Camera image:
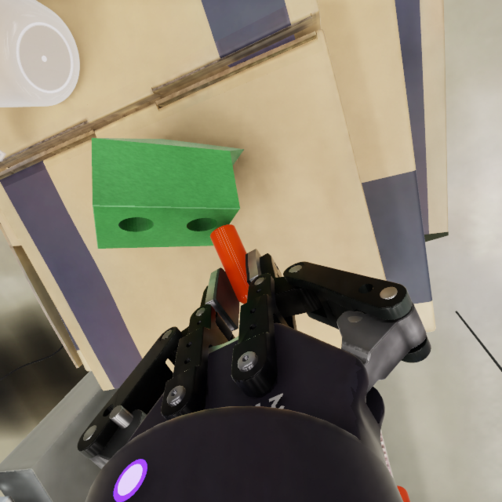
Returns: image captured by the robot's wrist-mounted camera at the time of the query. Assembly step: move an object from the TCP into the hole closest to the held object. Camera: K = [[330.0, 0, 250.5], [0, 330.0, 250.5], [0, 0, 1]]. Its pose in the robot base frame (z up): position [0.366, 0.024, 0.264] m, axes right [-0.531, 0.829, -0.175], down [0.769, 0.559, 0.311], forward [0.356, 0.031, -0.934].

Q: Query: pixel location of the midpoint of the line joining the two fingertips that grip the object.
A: (241,272)
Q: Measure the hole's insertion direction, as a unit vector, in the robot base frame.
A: [-0.51, -0.65, -0.56]
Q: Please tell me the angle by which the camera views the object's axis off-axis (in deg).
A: 67.0 degrees
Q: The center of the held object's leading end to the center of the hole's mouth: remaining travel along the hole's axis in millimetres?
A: 6.1 mm
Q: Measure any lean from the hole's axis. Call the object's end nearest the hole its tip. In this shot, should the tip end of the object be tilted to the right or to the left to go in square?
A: It should be tilted to the right.
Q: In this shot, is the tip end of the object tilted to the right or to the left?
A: It's tilted to the left.
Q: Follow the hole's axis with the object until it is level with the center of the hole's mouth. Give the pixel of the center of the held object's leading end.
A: (220,222)
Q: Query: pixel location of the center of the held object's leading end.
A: (222,231)
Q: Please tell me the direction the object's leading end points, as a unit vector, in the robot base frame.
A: [-0.34, -0.81, -0.48]
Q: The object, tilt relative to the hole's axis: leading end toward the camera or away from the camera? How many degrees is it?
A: Away, 1.1 degrees
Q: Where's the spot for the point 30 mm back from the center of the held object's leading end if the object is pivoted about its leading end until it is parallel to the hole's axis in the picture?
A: (229,277)
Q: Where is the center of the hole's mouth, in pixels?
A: (202,224)
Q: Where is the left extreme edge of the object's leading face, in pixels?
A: (209,236)
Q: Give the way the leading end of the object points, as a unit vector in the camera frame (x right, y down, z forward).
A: [-0.40, -0.86, 0.31]
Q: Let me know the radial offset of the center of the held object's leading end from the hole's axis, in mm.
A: 11.7 mm
